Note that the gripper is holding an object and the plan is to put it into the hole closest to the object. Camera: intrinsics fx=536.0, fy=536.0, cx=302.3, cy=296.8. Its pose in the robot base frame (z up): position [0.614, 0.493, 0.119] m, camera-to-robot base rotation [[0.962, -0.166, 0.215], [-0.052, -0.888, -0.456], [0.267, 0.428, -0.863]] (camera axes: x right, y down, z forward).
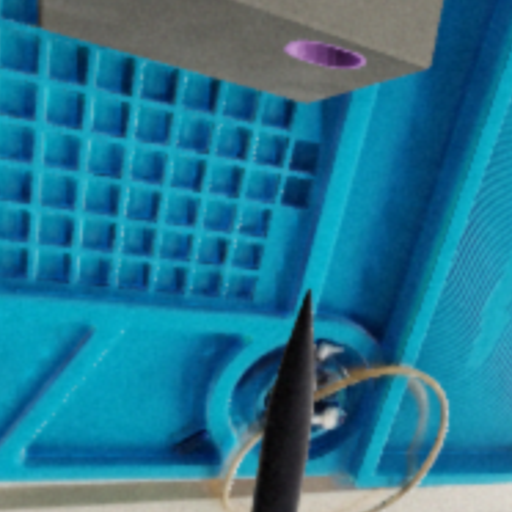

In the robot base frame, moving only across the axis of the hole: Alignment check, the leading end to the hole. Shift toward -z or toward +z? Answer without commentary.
-z
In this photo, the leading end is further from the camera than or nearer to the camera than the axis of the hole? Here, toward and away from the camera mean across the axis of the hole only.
Nearer
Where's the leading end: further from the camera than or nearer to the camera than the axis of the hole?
Nearer
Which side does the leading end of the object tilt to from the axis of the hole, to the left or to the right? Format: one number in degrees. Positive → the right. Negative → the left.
-1
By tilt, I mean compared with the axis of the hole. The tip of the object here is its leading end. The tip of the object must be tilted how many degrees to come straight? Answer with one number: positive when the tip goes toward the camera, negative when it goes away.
-4°
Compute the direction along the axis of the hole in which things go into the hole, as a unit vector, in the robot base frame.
[0.29, 0.92, -0.26]
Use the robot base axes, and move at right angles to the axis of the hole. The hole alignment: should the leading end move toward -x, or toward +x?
-x
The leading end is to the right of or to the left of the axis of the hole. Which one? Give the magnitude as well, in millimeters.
2.8 mm right
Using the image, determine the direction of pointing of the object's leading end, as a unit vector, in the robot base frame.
[0.26, 0.95, -0.20]
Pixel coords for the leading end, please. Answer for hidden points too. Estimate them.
(309,289)
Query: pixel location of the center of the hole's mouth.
(325,55)
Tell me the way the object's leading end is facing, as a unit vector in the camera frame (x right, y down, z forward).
[0.15, -0.97, -0.21]
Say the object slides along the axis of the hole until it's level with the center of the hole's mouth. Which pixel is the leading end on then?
(348,55)
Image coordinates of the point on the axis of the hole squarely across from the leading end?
(288,283)
